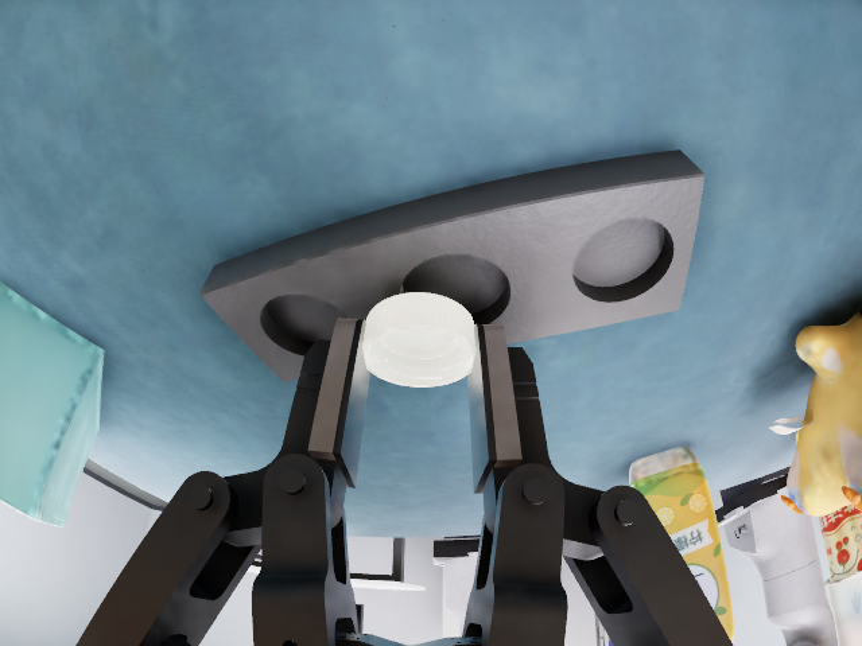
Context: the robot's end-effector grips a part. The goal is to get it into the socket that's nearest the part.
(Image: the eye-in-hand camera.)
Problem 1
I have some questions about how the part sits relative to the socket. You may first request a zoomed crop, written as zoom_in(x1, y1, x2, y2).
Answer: zoom_in(270, 150, 580, 460)
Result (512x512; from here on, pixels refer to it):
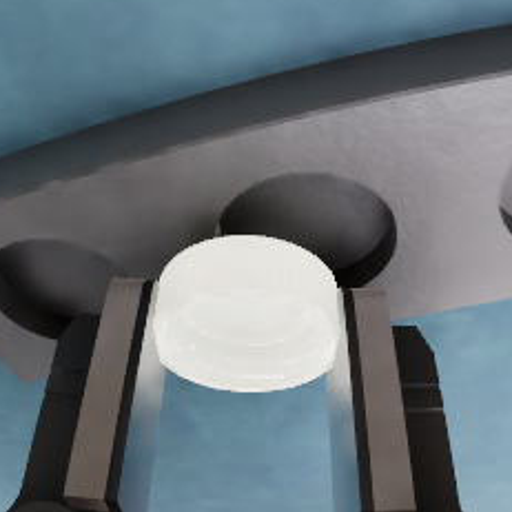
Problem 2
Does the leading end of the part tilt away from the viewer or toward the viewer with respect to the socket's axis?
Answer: Toward
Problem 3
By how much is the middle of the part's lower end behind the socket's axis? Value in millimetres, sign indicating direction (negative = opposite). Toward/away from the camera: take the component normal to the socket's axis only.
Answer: 4
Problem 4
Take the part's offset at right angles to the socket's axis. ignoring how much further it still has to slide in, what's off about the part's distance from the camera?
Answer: it's too far
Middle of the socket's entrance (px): [306, 243]
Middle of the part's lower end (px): [248, 290]
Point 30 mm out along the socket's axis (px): [313, 401]
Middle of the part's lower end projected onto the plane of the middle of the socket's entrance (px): [249, 262]
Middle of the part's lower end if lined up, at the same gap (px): [307, 271]
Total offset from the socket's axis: 11 mm
